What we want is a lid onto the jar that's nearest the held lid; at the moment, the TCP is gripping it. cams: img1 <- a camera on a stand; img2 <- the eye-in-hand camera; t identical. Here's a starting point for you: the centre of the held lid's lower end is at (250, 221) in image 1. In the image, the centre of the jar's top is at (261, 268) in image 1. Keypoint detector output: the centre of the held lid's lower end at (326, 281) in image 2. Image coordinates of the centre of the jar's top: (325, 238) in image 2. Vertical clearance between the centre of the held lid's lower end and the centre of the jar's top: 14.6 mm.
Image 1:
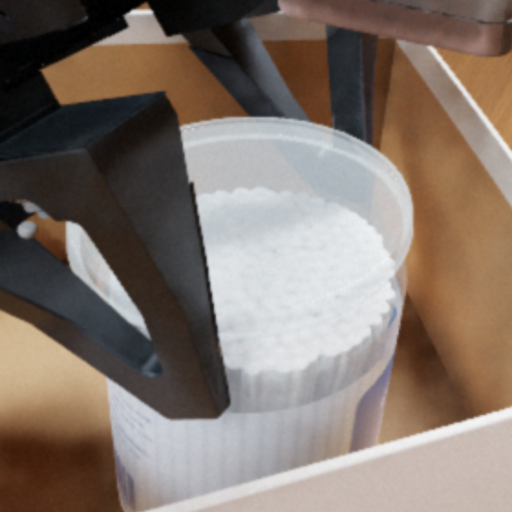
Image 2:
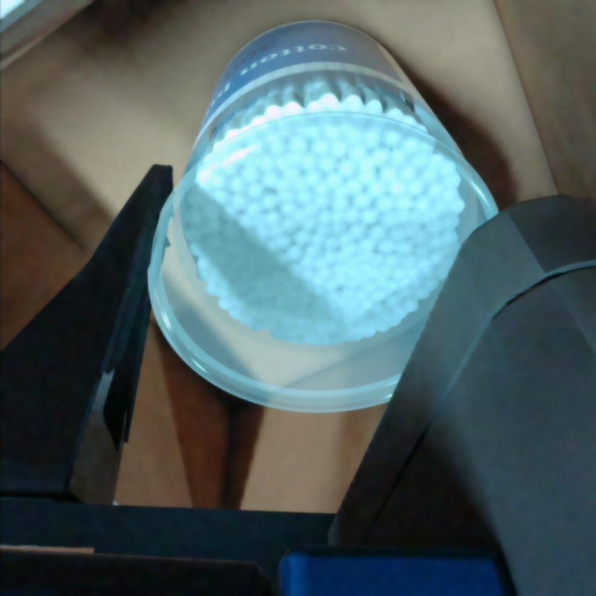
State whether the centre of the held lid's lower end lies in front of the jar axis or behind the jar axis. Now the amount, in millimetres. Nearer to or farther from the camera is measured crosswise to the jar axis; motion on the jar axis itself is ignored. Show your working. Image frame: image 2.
Image 2: leading end at (326, 281), jar at (325, 238)
Image 1: leading end at (250, 221), jar at (261, 268)
Let g be the gap along the axis, d the offset away from image 2's camera, and s the offset to the right in image 2
s ≈ -0.9 mm
In image 2 it looks 10.0 mm out along the axis: 0.49 g + 0.87 d + 0.01 s = 10.0
In image 1 it looks 11.6 mm out along the axis: 0.73 g + 0.1 d - 0.67 s = 11.6
Solving: g = 14.6 mm, d = 3.3 mm
Answer: behind, 3.3 mm
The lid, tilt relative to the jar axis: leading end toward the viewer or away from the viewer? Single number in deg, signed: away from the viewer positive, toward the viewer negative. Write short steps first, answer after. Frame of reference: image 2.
Leading end at (326, 281)
10 mm back along its center line: (329, 309)
If it were straight, that would be at (329, 306)
The difference has a component of 2.6 px away from the viewer
At about 3.69 px/mm, that's 2.6 / 3.69 = 0.7 mm
Its back end leans asin(0.7 / 10) = 4° that way, so its leading end points toward the viewer
Answer: -4
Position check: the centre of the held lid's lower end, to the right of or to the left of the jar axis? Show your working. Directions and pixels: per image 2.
Leading end at (326, 281), jar at (325, 238)
Gap along the axis ≈ 14.6 mm
Pushed straight on, it lands at (323, 249)
Its miss has a component of 3.7 px to the left
Scale that way ≈ 3.97 px/mm
Offset = 3.7 / 3.97 = 0.9 mm
Answer: left
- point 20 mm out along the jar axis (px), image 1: (264, 208)
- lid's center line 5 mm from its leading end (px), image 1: (249, 206)
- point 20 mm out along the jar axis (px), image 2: (330, 282)
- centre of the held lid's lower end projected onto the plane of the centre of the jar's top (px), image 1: (249, 264)
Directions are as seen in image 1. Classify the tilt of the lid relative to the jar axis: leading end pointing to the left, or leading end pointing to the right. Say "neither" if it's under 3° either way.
right
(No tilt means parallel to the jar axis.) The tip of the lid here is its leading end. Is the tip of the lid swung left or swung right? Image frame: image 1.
It's swung right.
